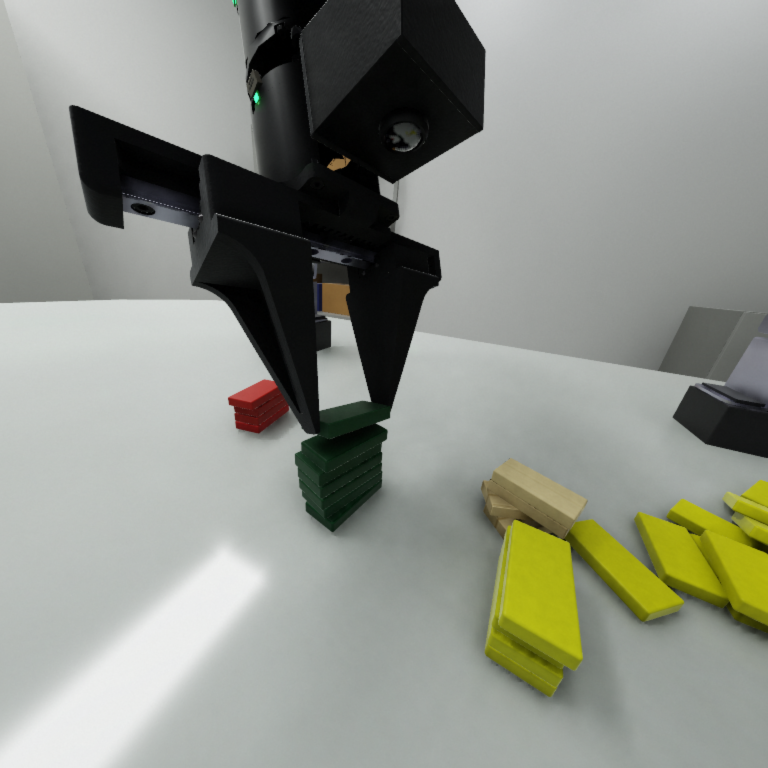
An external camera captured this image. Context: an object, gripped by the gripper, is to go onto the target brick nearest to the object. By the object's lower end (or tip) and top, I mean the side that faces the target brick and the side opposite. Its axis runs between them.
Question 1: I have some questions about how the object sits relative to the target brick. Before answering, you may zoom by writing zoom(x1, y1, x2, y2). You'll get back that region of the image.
zoom(280, 350, 440, 510)
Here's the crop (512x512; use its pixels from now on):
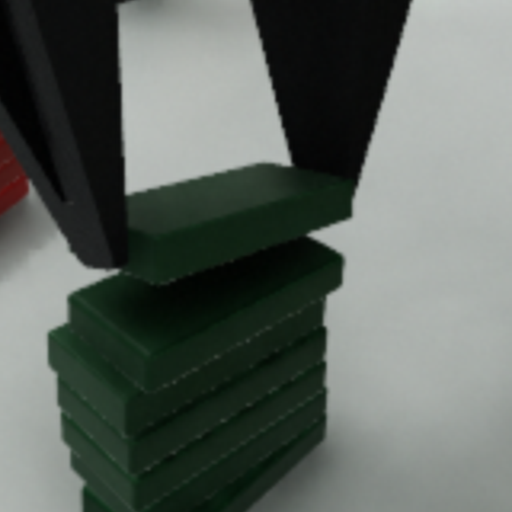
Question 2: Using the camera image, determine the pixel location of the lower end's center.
[220, 234]
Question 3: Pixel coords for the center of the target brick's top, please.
[214, 272]
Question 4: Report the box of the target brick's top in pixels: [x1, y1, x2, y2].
[62, 207, 349, 360]
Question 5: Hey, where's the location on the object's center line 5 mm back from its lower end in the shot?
[219, 204]
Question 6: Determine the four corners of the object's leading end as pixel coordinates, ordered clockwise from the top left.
[67, 253], [265, 197], [354, 218], [157, 287]
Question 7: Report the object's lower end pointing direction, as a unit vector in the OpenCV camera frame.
[0.00, 0.99, 0.16]
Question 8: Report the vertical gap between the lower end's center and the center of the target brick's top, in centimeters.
0.71
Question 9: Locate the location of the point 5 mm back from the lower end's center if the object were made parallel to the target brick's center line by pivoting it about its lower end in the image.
[221, 207]
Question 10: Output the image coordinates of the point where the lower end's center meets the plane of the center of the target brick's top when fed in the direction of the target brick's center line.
[218, 272]
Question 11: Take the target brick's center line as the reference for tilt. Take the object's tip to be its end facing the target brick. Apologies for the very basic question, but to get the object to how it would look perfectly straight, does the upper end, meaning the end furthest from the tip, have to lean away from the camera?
No
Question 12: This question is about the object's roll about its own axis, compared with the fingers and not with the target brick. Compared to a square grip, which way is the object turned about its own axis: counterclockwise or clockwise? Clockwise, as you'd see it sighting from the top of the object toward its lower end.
counterclockwise
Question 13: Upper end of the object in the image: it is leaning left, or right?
left
